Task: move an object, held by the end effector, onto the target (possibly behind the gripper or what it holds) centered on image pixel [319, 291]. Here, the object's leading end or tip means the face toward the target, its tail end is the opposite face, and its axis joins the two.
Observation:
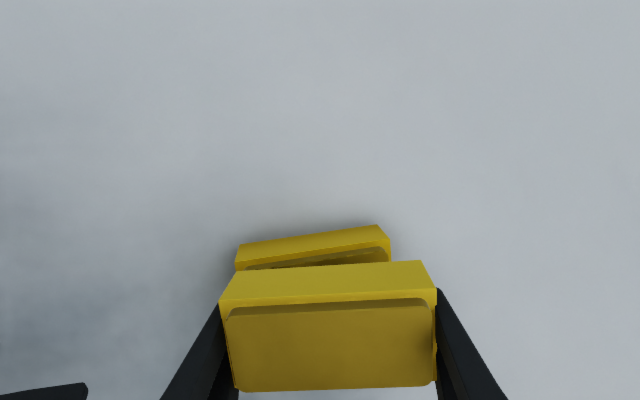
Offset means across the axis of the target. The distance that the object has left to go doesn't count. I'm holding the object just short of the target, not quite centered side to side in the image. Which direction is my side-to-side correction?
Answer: Leftward.
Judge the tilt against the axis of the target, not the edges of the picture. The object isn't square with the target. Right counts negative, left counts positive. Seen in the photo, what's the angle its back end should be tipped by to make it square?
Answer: -10°
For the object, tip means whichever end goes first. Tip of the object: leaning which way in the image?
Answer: Right
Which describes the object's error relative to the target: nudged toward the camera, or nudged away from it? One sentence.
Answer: It's nudged toward the camera.
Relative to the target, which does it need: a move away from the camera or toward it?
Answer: away
